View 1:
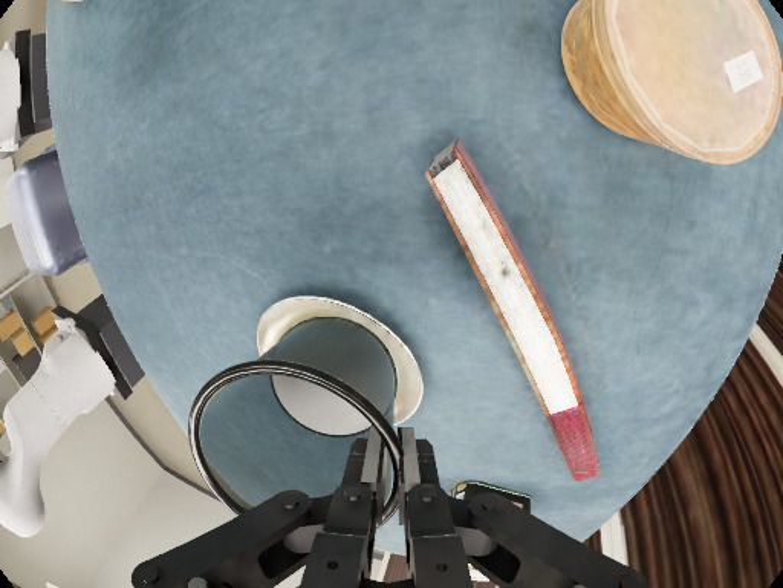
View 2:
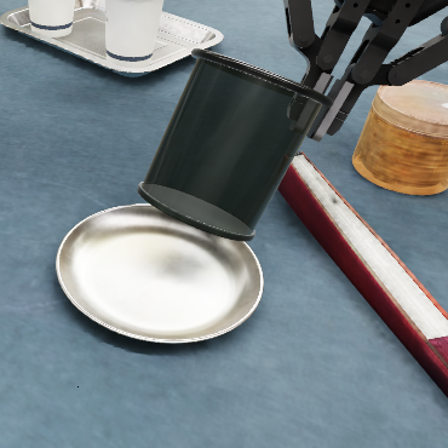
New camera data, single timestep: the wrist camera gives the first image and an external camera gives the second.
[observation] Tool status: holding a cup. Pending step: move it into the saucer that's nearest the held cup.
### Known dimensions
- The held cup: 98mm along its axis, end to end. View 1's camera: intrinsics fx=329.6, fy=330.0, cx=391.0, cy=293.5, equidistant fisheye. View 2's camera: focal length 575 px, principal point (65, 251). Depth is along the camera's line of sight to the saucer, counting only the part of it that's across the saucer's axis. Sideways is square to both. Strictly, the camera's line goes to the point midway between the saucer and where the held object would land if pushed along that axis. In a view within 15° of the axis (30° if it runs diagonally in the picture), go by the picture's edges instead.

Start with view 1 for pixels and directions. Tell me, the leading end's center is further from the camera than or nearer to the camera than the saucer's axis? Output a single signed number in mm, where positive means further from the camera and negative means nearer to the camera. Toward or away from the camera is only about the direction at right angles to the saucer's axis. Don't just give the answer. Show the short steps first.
View 1: leading end at (331, 379), saucer at (332, 374)
View 2: leading end at (194, 213), saucer at (157, 263)
Let g be the gap along the axis, d the offset away from view 1's camera, and s the offset to the right in view 1
s ≈ 1.2 mm
In view 1 it looks 3.2 mm out along the axis: 0.79 g + 0.62 d = 3.2
In view 2 it looks 38.1 mm out along the axis: 0.76 g - 0.54 d - 0.36 s = 38.1
Solving: g = 28.5 mm, d = -31.2 mm
Answer: -31.2

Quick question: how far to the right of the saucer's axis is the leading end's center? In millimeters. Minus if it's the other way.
1.2

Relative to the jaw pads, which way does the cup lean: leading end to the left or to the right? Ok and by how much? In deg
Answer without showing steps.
1 deg right

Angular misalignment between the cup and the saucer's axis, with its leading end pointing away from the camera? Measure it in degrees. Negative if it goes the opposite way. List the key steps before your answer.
If it were straight, the cup would be seen about 53° from end-on
It's seen about 26° from end-on
Its tail end leans 53 - 26 = 27° nearer to the camera, so its leading end points further from the camera
Answer: 27

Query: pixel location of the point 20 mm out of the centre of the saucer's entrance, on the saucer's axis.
(322, 392)

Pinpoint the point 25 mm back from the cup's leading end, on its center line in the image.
(323, 395)

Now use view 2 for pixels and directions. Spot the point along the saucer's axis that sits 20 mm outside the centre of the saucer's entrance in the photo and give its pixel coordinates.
(161, 241)

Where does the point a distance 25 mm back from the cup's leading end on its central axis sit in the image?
(209, 179)

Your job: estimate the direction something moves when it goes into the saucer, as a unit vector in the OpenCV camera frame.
[-0.02, 0.76, 0.65]

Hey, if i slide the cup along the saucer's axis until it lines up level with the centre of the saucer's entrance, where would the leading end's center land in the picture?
(187, 245)

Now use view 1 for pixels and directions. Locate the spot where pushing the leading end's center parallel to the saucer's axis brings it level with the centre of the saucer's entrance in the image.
(347, 351)

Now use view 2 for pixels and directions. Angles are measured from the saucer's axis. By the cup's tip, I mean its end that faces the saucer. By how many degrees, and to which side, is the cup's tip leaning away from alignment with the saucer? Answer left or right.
14 degrees, left

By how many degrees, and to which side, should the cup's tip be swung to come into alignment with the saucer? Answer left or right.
14 degrees, right
